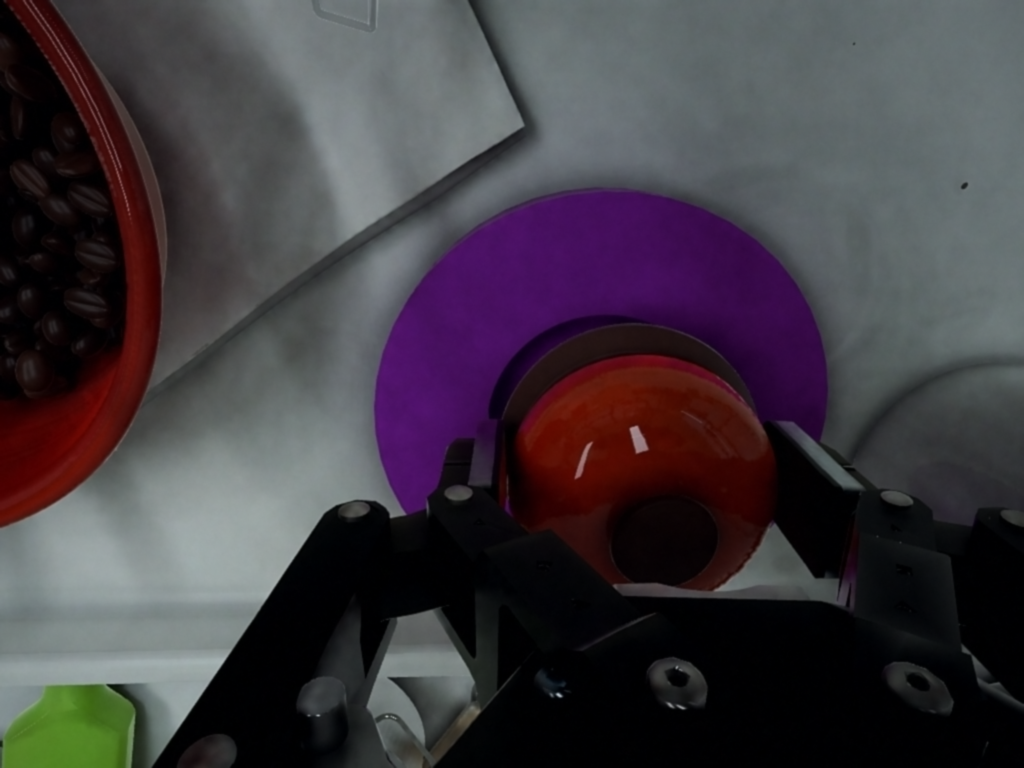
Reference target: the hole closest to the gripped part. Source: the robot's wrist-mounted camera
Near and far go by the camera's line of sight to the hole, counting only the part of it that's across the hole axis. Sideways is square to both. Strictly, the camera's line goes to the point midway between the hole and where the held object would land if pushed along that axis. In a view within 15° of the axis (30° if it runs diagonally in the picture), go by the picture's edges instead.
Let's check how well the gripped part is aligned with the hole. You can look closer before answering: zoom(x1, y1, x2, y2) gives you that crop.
zoom(360, 180, 820, 640)
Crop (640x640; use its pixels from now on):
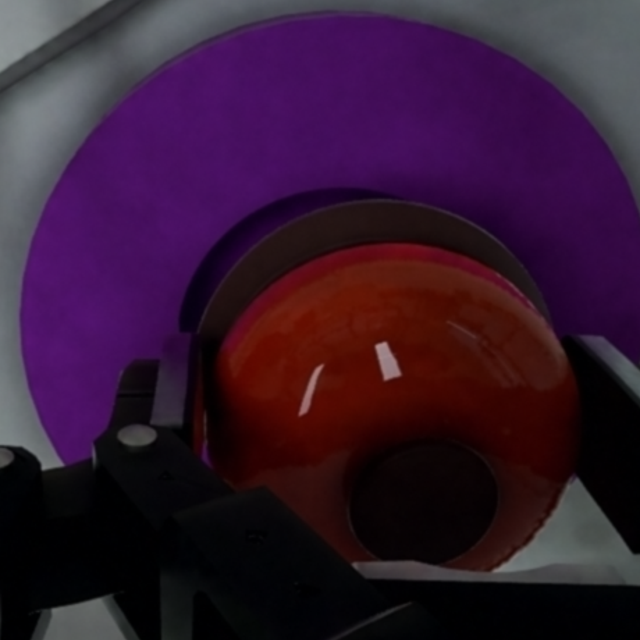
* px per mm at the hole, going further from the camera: 4.0
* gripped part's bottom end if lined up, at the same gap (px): [351, 397]
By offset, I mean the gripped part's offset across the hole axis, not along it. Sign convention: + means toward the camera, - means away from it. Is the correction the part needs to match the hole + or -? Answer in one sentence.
The correction is -.
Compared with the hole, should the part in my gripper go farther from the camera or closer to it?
It should go farther from the camera.
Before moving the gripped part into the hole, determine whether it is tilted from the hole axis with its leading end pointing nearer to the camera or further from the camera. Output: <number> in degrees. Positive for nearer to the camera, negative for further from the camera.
-1
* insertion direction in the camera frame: [0.00, -0.36, 0.93]
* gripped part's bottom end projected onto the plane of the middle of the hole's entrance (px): [348, 322]
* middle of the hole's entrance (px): [333, 343]
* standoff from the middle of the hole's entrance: 25.1 mm
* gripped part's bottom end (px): [367, 373]
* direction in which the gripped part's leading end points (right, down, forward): [-0.01, -0.35, 0.94]
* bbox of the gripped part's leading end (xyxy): [192, 199, 547, 524]
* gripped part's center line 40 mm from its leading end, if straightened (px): [413, 493]
